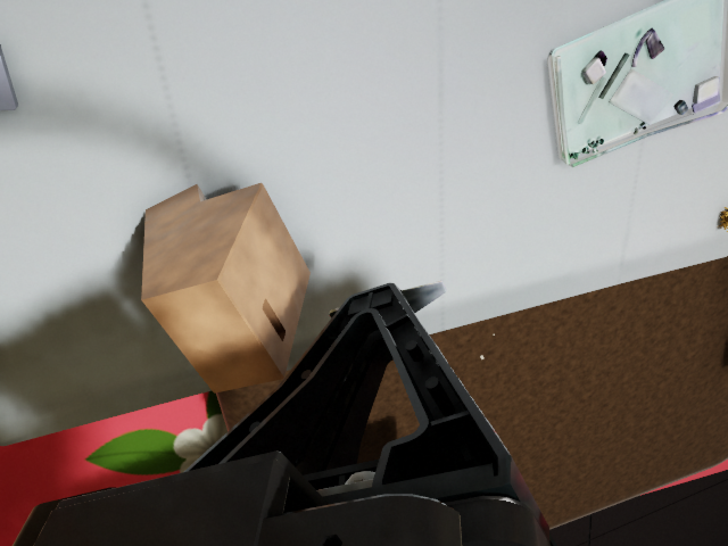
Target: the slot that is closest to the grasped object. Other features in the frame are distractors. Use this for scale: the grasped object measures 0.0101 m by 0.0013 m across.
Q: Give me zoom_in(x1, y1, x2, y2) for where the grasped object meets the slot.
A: zoom_in(200, 170, 510, 480)
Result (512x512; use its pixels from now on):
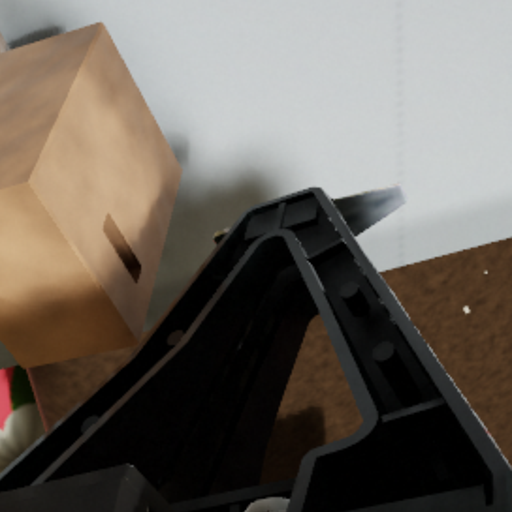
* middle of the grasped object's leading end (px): (225, 255)
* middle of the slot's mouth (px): (122, 248)
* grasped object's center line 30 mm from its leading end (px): (395, 198)
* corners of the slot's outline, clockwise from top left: (108, 211), (142, 266), (136, 285), (101, 229)
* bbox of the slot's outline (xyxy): [101, 211, 142, 285]
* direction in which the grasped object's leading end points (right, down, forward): [-0.91, 0.32, 0.27]
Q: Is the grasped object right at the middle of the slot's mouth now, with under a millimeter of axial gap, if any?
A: no
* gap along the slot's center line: 18.1 mm
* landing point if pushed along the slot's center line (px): (128, 277)
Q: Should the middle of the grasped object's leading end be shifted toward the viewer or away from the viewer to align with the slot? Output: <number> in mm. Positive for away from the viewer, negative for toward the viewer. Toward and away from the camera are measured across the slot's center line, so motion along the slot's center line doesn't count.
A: 0.4
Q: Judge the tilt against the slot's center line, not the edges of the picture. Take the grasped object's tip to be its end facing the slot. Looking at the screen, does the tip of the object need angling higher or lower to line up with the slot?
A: Higher
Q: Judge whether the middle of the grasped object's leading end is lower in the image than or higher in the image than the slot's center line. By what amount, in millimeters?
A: lower, 5.1 mm
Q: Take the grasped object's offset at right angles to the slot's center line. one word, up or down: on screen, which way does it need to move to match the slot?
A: up
